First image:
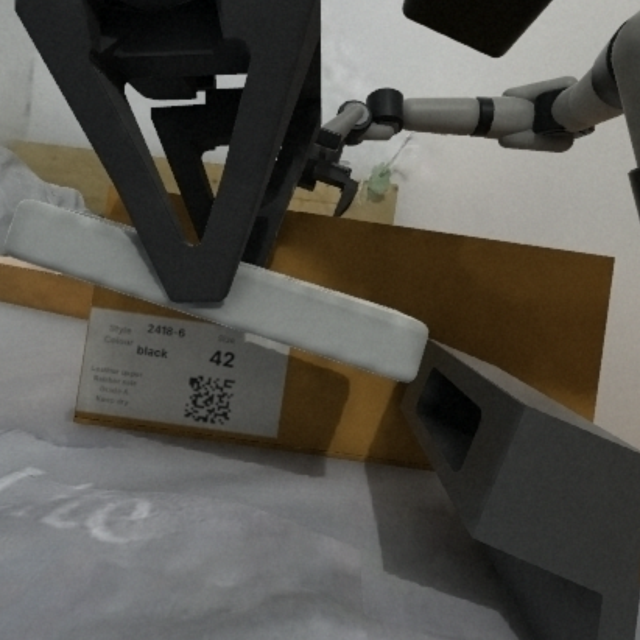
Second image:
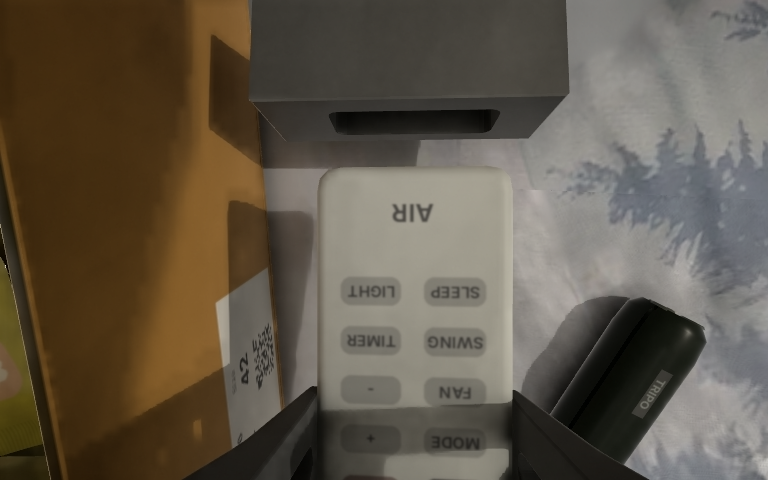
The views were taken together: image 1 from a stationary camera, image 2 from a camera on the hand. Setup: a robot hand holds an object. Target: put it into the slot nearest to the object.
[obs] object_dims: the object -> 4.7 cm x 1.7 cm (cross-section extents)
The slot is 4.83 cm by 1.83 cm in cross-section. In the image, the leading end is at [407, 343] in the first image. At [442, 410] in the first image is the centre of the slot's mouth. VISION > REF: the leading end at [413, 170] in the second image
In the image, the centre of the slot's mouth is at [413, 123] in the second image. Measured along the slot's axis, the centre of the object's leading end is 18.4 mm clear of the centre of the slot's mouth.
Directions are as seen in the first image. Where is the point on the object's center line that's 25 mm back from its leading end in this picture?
[333, 319]
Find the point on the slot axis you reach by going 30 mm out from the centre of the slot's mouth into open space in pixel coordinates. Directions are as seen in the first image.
[355, 373]
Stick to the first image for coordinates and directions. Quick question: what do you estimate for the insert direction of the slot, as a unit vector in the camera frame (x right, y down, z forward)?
[0.92, 0.39, -0.02]
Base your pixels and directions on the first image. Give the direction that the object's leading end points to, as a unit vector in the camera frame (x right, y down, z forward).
[0.95, 0.30, -0.02]
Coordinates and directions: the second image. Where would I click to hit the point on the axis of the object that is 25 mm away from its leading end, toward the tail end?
[413, 268]
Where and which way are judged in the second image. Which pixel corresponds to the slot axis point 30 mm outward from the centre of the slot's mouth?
[413, 223]
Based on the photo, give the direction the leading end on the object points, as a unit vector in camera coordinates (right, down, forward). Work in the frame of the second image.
[0.00, -1.00, 0.00]
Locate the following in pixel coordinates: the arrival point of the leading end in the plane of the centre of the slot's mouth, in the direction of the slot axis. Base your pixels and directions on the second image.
[413, 100]
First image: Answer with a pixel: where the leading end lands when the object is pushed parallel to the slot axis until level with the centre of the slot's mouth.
[461, 365]
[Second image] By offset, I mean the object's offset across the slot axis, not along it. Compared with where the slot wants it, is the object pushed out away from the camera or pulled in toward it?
Pulled in
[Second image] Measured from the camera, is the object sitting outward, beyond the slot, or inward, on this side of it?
Inward
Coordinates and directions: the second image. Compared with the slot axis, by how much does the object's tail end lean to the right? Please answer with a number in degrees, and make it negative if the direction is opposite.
-0.1
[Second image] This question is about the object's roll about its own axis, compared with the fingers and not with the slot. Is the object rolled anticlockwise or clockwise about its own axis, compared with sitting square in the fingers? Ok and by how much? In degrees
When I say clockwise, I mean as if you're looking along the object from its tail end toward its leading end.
2.1° anticlockwise
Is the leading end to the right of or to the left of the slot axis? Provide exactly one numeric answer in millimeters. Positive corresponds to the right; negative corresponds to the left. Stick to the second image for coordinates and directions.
0.0
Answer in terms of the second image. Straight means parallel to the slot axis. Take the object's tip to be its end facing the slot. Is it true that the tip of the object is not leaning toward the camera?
No
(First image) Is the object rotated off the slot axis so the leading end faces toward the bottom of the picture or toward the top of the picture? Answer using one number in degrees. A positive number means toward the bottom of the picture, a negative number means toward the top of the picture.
-5.4
